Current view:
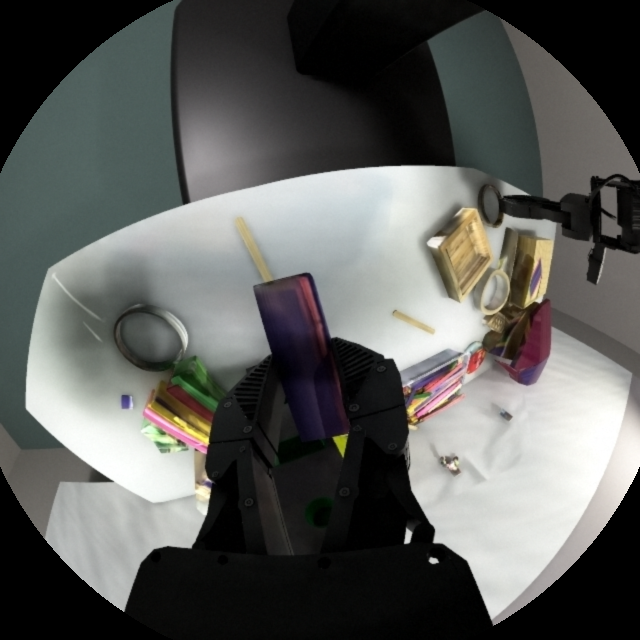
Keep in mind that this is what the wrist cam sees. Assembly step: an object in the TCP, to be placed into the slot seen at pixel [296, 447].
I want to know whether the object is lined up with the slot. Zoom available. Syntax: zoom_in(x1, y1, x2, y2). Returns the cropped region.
zoom_in(200, 270, 490, 560)
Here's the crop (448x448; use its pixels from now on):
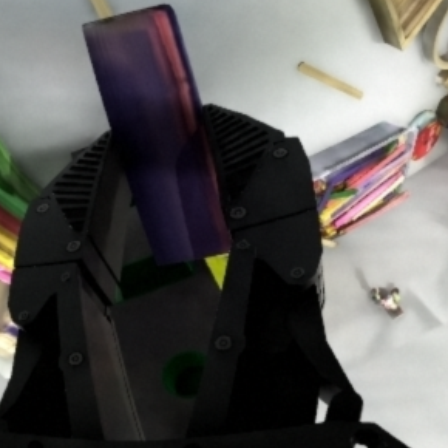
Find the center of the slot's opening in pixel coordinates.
(149, 273)
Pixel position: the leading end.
(198, 249)
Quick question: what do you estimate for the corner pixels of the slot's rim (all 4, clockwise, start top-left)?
(108, 271), (180, 245), (193, 273), (116, 302)
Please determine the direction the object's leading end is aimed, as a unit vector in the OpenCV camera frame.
[0.24, 0.94, 0.24]
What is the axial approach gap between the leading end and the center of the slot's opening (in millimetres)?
9.4
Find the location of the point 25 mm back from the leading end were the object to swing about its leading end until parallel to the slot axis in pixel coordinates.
(188, 219)
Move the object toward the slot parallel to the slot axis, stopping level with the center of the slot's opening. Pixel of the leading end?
(201, 259)
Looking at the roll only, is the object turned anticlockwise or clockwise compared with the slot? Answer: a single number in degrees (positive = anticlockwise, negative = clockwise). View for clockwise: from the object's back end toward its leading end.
-16
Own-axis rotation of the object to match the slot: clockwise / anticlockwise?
anticlockwise
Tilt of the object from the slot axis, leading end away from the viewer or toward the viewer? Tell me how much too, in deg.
13° toward
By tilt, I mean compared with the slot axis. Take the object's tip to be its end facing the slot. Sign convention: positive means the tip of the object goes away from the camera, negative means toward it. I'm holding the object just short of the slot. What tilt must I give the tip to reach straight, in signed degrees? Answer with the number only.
13
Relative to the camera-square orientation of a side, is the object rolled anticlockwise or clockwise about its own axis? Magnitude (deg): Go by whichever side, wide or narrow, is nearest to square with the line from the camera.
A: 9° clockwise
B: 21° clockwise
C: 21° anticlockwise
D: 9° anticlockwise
A
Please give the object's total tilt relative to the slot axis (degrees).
13
